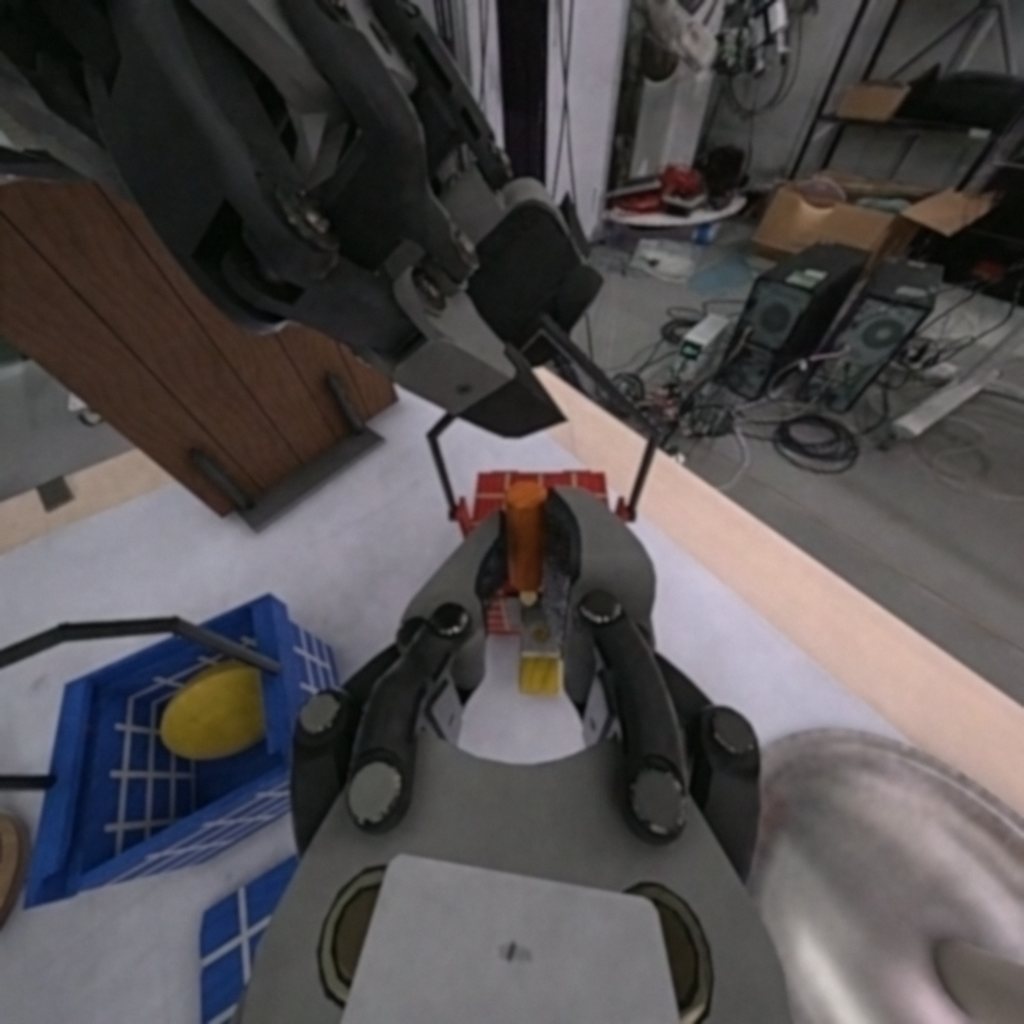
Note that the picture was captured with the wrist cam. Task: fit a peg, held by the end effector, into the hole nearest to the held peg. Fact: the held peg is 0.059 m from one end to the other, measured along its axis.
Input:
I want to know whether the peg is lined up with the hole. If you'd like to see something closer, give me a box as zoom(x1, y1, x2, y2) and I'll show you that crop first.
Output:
zoom(460, 520, 600, 660)
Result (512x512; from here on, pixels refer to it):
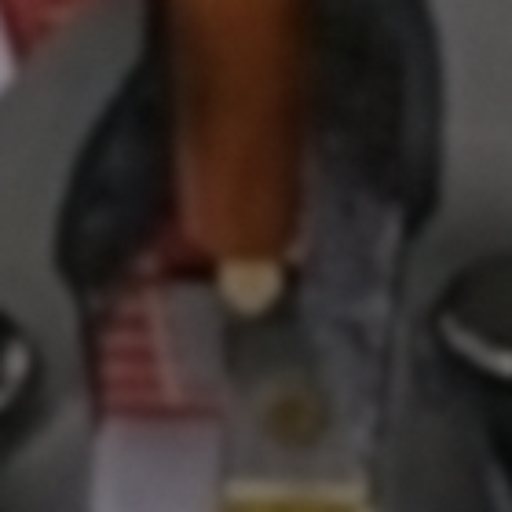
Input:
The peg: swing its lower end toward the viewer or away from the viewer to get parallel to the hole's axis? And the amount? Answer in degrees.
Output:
11° away
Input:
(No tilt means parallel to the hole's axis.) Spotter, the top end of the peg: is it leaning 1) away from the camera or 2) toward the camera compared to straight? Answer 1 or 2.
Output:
1
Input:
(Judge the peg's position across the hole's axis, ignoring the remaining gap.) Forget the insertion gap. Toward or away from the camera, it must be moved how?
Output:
Toward the camera
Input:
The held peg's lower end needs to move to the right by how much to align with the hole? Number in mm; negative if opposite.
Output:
4.6
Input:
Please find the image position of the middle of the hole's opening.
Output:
(292, 410)
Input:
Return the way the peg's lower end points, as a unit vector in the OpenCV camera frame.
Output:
[0.05, 0.74, 0.67]
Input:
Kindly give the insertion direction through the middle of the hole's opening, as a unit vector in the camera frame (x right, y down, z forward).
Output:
[0.06, 0.59, 0.81]
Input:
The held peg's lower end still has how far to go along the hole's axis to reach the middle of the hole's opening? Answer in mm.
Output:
19.6 mm
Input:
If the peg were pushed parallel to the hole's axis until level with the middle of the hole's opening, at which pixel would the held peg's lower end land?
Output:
(253, 360)
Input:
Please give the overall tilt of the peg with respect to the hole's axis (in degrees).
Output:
11
